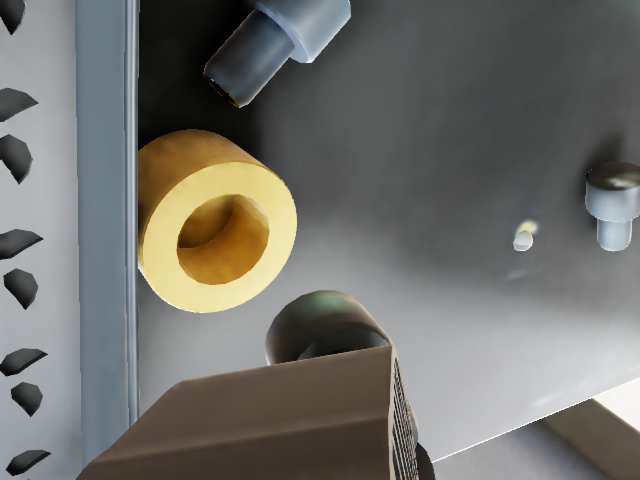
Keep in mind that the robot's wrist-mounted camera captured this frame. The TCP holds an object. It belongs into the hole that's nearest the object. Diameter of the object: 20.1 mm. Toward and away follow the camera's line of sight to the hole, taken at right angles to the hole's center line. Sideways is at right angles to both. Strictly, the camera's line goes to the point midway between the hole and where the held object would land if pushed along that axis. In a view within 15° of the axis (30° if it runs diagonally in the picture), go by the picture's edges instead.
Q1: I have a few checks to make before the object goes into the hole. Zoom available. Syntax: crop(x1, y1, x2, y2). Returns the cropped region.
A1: crop(60, 90, 390, 420)
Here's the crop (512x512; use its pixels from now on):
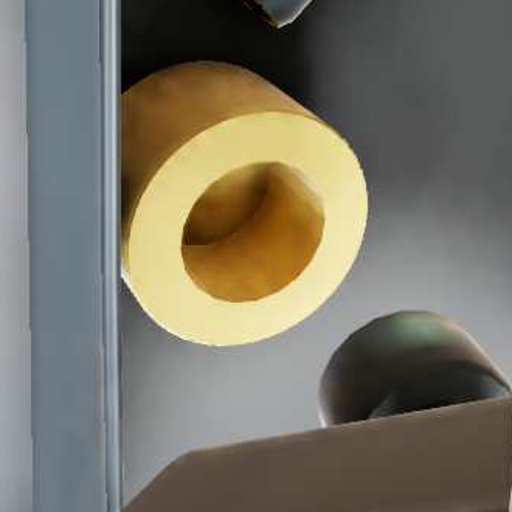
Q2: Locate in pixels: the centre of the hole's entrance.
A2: (255, 234)
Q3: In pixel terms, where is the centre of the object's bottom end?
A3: (399, 385)
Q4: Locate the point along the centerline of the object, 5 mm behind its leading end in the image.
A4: (412, 406)
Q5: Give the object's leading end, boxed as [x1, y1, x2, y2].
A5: [315, 307, 479, 460]
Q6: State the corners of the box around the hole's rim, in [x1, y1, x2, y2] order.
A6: [180, 161, 324, 303]
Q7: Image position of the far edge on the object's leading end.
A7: (445, 436)
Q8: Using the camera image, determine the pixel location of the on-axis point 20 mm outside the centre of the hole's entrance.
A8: (323, 303)
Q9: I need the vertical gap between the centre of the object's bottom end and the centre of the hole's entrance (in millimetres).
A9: 30
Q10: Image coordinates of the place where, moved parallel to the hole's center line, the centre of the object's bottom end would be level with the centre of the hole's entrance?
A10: (288, 270)
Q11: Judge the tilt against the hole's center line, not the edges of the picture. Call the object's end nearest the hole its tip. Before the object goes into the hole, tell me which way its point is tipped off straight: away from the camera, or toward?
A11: Away
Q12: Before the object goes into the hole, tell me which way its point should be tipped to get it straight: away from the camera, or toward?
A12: Toward
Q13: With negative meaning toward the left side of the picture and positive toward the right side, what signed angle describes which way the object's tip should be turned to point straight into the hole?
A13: -6.2°
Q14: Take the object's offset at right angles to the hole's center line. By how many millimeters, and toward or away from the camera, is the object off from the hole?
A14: 8 mm away from the camera.
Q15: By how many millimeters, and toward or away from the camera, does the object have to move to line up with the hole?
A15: 8 mm toward the camera.
